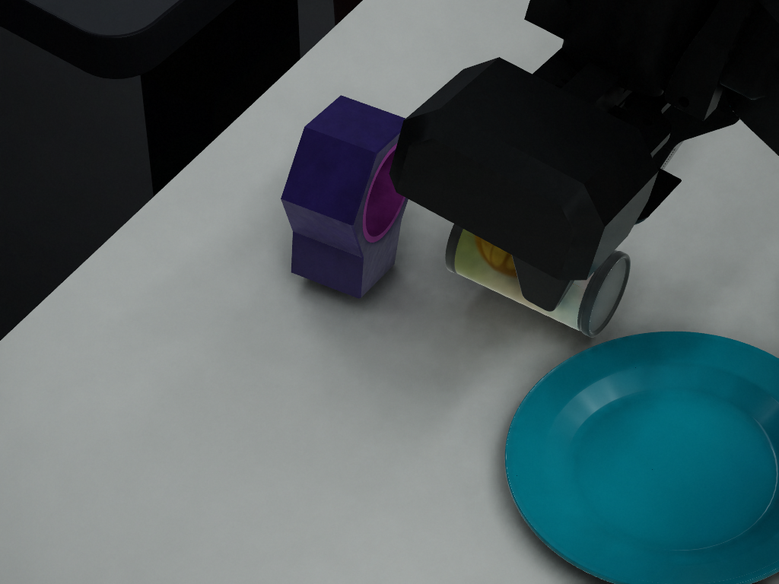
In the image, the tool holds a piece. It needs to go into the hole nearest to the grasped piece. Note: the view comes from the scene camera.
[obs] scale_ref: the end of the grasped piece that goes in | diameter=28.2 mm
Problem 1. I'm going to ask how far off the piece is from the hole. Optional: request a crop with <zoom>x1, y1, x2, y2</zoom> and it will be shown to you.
<zoom>300, 100, 650, 450</zoom>
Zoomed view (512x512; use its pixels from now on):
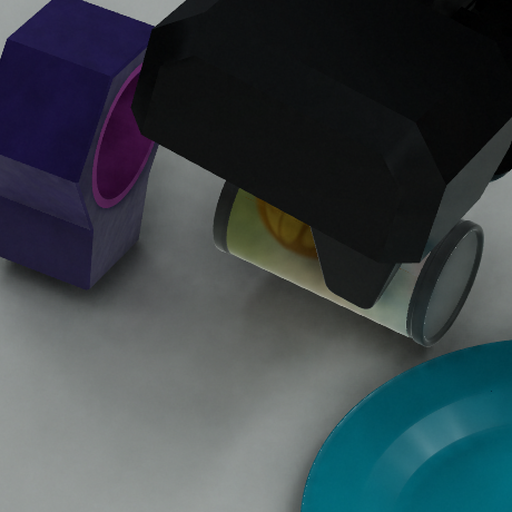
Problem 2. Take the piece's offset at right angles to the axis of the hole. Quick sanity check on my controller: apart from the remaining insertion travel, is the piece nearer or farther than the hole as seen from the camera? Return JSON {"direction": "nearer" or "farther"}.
{"direction": "farther"}
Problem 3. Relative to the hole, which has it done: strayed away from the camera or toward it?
away
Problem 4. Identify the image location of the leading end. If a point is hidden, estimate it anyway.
(244, 189)
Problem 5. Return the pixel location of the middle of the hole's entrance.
(129, 133)
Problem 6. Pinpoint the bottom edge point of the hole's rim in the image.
(105, 199)
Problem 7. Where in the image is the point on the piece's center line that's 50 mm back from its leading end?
(450, 280)
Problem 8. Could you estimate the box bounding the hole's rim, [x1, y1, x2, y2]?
[96, 68, 161, 199]
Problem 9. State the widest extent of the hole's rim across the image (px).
139 px
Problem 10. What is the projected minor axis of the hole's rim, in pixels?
48 px
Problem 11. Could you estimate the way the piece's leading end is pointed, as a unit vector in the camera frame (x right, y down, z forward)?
[-0.85, -0.39, 0.35]
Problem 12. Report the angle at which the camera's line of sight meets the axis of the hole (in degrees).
70°
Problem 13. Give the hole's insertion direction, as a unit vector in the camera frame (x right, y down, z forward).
[-0.88, -0.34, 0.33]
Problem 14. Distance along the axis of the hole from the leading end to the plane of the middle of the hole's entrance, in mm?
22.9 mm
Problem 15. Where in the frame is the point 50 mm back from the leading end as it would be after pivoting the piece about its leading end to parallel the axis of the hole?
(457, 268)
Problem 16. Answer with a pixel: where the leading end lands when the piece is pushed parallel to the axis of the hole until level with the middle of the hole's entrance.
(150, 154)
